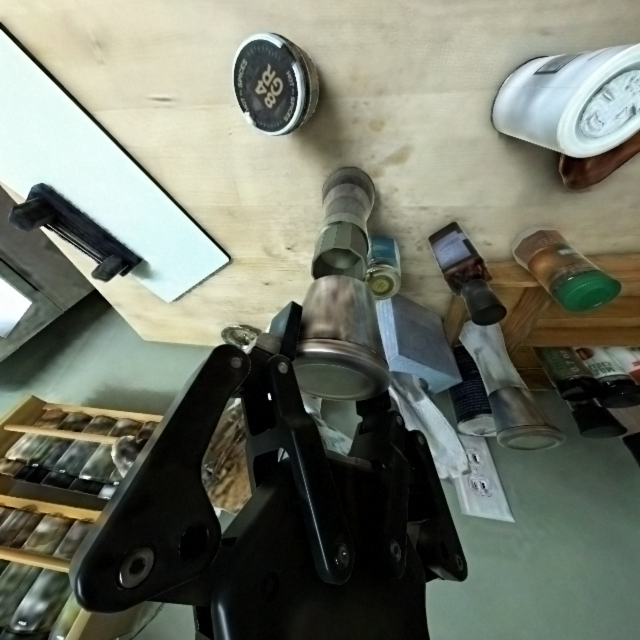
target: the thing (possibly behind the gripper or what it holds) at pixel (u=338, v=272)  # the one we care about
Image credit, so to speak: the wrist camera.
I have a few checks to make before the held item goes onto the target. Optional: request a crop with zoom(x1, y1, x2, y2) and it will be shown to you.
zoom(240, 190, 460, 410)
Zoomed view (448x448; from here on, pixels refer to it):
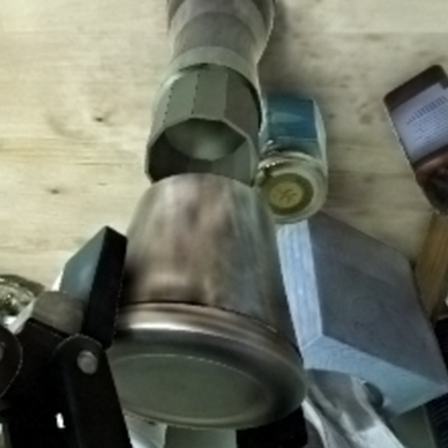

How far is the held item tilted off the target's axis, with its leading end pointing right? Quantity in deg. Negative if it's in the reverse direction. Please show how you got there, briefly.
Leading end at [203, 224]
50 mm back along its center line: [187, 355]
If it were straight, that would be at [191, 344]
The difference has a component of 2.3 px left
At about 3.62 px/mm, that's 2.3 / 3.62 = 0.6 mm
Its back end leans asin(0.6 / 50) = 1° that way, so its leading end points right
Answer: 1

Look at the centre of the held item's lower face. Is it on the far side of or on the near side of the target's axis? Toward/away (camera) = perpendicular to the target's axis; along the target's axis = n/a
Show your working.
Leading end at [203, 224], target at [200, 167]
Gap along the axis ≈ 24.3 mm
Pushed straight on, it lands at [207, 183]
Its miss has a component of 15.4 px to the far side
Scale that way ≈ 2.22 px/mm
Offset = 15.4 / 2.22 = 6.9 mm
Answer: far side

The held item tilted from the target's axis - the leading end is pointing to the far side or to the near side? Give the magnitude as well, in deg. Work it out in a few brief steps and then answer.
If it were straight, the held item would be seen about 41° from end-on
It's seen about 48° from end-on
Its back end leans 48 - 41 = 7° to the far side, so its leading end points to the near side
Answer: 7 deg to the near side

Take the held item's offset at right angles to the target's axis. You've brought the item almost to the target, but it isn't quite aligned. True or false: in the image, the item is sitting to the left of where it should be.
False

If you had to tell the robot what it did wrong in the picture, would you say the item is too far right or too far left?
I'd say it's too far right.
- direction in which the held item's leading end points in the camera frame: [0.14, -0.79, 0.59]
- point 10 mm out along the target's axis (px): [198, 182]
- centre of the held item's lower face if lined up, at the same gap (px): [195, 208]
